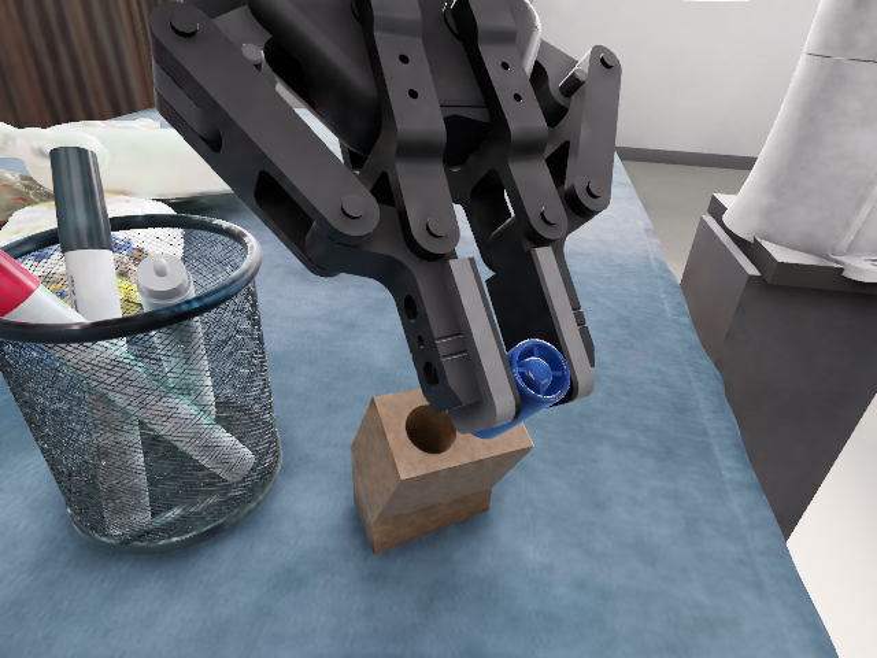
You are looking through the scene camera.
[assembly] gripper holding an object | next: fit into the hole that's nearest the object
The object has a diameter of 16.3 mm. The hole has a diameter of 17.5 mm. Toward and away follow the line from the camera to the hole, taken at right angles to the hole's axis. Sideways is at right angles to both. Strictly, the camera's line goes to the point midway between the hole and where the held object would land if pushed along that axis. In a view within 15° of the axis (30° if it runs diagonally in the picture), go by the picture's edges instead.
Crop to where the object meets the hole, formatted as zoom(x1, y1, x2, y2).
zoom(360, 300, 640, 580)
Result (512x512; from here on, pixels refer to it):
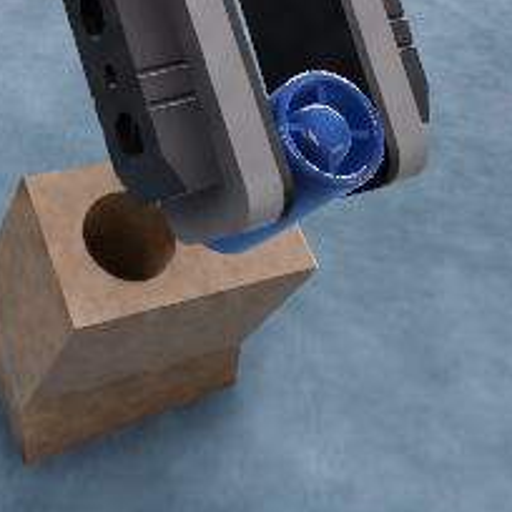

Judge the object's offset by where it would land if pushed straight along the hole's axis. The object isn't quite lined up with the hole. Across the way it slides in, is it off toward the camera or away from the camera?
toward

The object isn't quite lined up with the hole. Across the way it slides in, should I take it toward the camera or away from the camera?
away

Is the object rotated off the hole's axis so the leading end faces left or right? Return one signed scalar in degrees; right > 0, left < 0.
-9

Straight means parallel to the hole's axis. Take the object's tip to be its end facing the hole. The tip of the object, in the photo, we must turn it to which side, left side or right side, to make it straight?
right

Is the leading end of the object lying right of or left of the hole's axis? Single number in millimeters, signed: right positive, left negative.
9.1

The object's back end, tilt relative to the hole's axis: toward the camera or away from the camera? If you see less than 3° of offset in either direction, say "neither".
Toward

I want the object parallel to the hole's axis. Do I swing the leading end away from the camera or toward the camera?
Toward
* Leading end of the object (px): (223, 200)
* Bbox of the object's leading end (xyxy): [173, 149, 272, 254]
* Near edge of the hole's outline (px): (104, 270)
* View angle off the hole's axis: 32°
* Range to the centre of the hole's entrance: 17.6 cm
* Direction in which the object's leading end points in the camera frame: [-0.37, 0.42, 0.83]
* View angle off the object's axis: 32°

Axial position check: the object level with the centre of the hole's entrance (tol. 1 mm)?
No
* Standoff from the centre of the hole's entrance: 31.8 mm
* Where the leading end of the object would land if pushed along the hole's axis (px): (156, 289)
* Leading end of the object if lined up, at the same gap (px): (191, 141)
